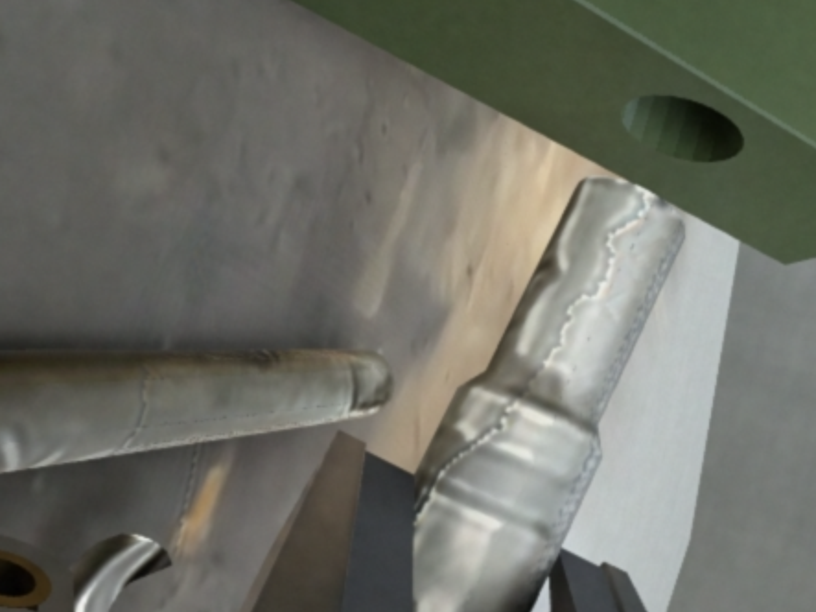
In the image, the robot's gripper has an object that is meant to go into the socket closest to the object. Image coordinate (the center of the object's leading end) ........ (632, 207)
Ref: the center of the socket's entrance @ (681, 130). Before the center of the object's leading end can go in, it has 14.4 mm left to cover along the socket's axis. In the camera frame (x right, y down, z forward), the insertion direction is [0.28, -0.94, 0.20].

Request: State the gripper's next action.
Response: Tilt the object's tail end 8.4° right, pivoting on its leading end. Shift the object 3.8 mm right. Then push it straight in.

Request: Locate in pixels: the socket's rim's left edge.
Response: (620, 112)

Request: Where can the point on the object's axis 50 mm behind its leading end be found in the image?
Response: (486, 513)

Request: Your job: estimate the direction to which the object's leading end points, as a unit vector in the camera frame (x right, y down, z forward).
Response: [0.42, -0.89, 0.18]

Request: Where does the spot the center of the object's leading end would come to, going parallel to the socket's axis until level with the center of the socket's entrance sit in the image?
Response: (658, 122)
